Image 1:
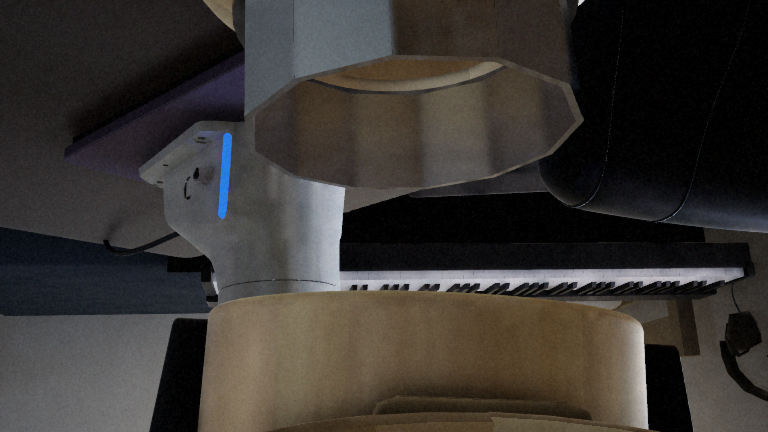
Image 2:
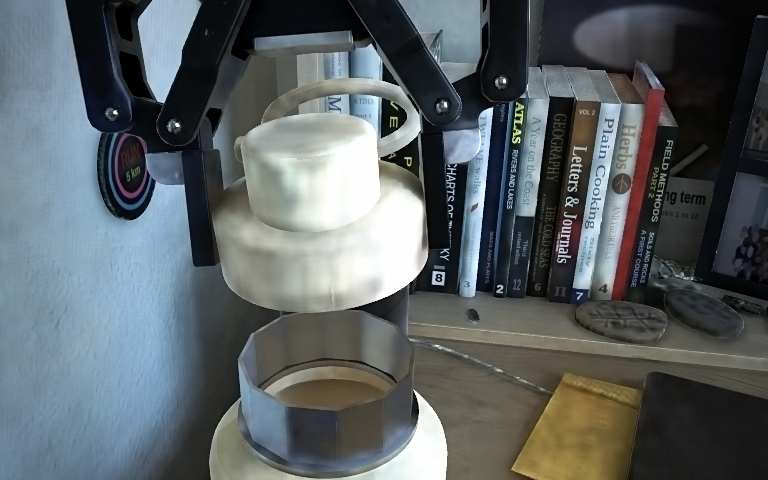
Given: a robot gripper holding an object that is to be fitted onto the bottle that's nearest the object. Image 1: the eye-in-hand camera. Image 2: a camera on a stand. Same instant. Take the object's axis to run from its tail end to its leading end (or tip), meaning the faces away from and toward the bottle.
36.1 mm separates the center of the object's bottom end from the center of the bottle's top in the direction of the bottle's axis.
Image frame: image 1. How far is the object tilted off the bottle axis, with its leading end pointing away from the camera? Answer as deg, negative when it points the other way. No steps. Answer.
-2
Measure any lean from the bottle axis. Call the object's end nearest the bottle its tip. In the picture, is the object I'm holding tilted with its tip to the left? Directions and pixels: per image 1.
No
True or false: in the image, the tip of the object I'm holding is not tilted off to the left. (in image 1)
True
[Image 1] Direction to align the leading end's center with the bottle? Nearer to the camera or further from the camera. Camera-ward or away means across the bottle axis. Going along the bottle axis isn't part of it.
further
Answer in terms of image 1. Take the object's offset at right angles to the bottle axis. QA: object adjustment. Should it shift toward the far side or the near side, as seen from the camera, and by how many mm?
Far side, 5.8 mm
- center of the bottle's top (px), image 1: (412,135)
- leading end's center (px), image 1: (422,321)
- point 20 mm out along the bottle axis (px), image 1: (418,237)
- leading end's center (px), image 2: (326,257)
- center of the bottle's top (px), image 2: (328,353)
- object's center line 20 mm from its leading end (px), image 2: (320,204)
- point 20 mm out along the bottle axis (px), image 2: (327,305)
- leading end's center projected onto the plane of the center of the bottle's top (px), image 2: (328,344)
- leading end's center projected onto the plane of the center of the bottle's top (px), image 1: (410,123)
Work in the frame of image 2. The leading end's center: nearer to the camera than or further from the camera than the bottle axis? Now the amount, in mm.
further, 5.8 mm
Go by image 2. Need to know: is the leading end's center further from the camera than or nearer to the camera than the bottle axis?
further
